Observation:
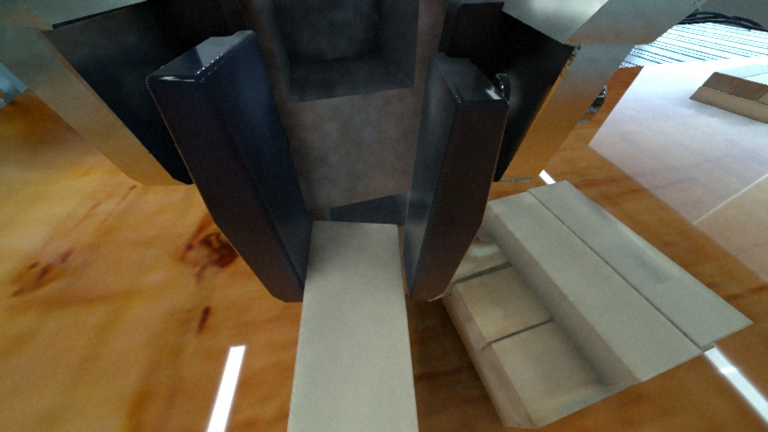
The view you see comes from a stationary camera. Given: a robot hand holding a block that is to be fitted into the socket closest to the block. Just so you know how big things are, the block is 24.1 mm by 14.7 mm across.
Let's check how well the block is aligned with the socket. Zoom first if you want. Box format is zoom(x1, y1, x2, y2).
zoom(170, 102, 500, 432)
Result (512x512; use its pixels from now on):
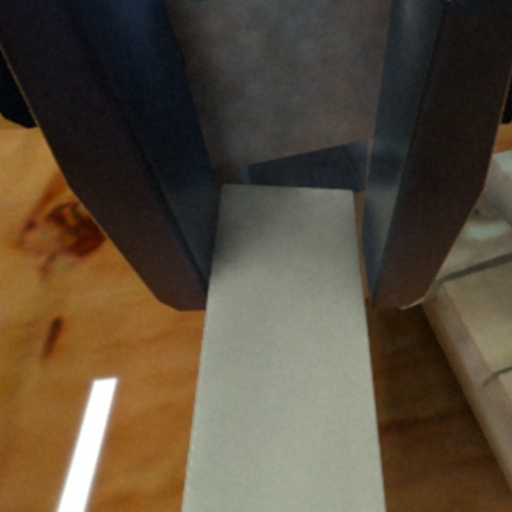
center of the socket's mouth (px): (308, 180)
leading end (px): (286, 204)
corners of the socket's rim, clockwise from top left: (238, 166), (368, 139), (364, 190), (254, 217)
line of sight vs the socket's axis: 49 degrees
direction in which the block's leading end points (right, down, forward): [-0.06, -0.84, 0.53]
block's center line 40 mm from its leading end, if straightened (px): (346, 443)
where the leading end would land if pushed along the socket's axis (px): (282, 188)
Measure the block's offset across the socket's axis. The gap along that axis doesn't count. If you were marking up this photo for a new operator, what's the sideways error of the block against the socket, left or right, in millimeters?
Left, 5.7 mm
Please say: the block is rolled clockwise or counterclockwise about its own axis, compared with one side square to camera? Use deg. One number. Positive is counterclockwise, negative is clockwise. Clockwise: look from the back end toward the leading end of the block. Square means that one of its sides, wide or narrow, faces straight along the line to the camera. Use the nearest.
-5
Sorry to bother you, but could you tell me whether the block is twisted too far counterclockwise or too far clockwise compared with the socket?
Clockwise
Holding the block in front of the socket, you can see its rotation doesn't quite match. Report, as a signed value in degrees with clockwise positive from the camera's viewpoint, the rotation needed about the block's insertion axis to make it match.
-11 degrees
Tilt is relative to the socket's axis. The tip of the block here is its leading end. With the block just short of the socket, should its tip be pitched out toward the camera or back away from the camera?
Back away from the camera
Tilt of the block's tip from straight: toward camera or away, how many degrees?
Toward, 9°
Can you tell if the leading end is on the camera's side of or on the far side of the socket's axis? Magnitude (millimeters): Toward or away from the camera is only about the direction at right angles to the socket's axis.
far side, 0.4 mm
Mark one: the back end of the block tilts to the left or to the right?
left
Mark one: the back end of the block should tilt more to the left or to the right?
right
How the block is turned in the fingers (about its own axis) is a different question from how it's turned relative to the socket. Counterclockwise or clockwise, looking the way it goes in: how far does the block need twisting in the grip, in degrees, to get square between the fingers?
counterclockwise, 10 degrees
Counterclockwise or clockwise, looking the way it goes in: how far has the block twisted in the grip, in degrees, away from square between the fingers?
clockwise, 10 degrees
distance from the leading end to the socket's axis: 5.7 mm
